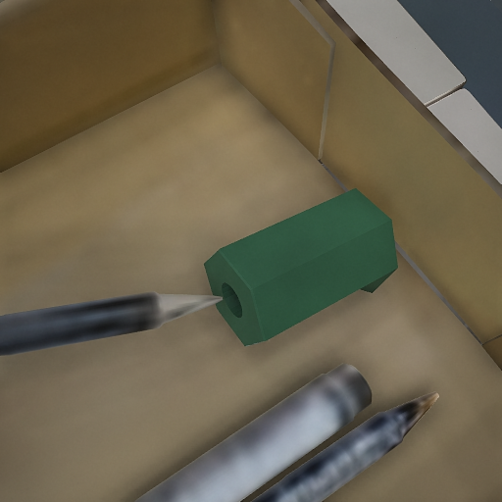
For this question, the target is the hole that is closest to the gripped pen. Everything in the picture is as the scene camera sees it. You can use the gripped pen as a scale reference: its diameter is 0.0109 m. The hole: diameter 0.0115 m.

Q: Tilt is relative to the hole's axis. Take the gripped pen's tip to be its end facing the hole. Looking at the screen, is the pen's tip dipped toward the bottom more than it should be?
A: Yes

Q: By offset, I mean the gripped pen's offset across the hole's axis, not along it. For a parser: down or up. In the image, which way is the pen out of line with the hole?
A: up

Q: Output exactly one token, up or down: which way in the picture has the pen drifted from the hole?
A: up

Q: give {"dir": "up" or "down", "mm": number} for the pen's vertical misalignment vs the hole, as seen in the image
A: {"dir": "up", "mm": 1.9}

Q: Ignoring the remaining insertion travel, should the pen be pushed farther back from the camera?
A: No.

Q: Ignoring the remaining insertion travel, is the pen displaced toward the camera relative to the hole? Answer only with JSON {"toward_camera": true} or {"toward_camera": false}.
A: {"toward_camera": false}

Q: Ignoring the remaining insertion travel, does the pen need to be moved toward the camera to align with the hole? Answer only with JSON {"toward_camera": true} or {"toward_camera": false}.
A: {"toward_camera": true}
